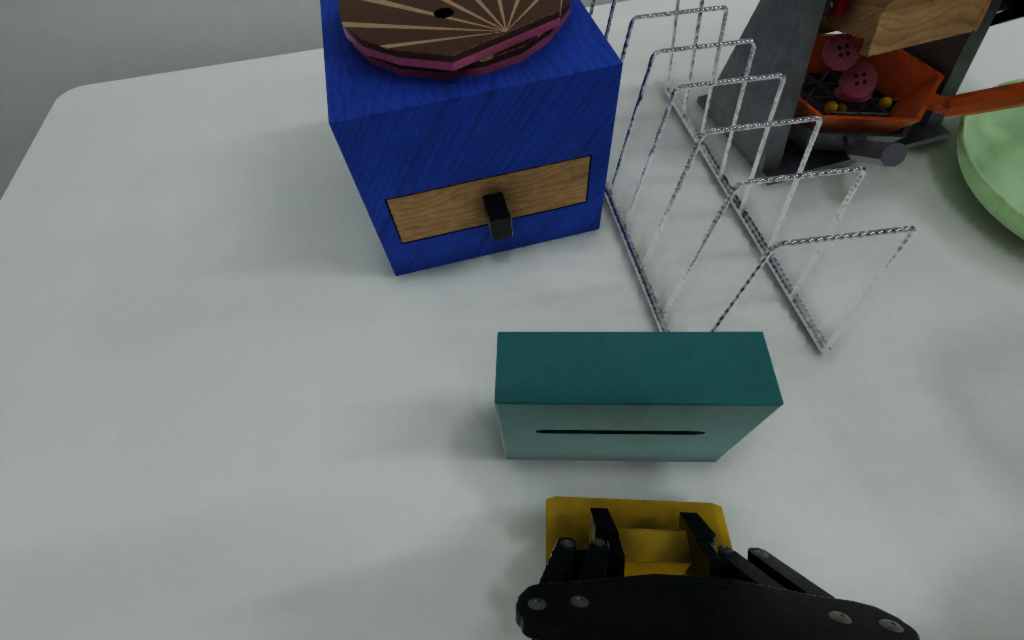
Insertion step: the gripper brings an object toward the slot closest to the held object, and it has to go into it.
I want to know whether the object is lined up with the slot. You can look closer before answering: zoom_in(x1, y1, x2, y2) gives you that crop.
zoom_in(380, 280, 740, 640)
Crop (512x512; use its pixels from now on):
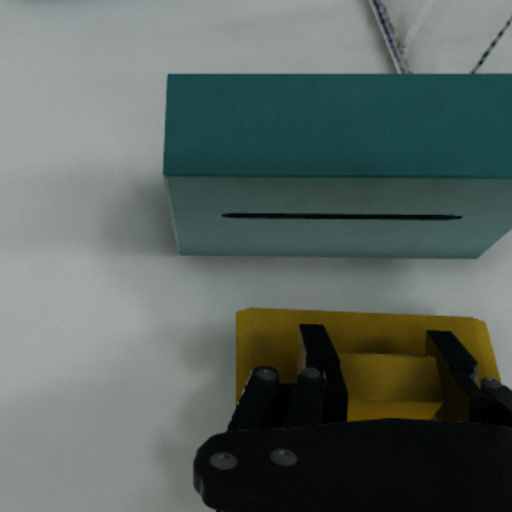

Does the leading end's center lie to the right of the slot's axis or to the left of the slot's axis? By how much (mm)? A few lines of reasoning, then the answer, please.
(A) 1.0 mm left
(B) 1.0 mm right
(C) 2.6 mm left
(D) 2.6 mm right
Leading end at (359, 314), slot at (340, 216)
Gap along the axis ≈ 27.0 mm
Pushed straight in, it lands at (349, 222)
Its miss has a component of 8.6 px to the right
Scale that way ≈ 3.35 px/mm
Offset = 8.6 / 3.35 = 2.6 mm
So: D

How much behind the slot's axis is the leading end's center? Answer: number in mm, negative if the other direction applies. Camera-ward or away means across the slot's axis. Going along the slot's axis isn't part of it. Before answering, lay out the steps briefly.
Leading end at (359, 314), slot at (340, 216)
Gap along the axis ≈ 27.0 mm
Pushed straight in, it lands at (349, 222)
Its miss has a component of 6.7 px away from the viewer
Scale that way ≈ 1.05 px/mm
Offset = 6.7 / 1.05 = 6.4 mm
So: 6.4

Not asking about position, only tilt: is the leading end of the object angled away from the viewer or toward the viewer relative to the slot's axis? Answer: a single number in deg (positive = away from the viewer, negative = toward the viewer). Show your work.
If it were straight, the object would be seen about 79° from end-on
It's seen about 67° from end-on
Its back end leans 79 - 67 = 12° toward the viewer, so its leading end points away from the viewer
So: 12

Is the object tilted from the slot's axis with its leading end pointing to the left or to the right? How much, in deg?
Left, 1°
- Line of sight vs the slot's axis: 72°
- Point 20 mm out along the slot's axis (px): (347, 284)
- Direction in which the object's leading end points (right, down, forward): [0.05, -0.72, 0.69]
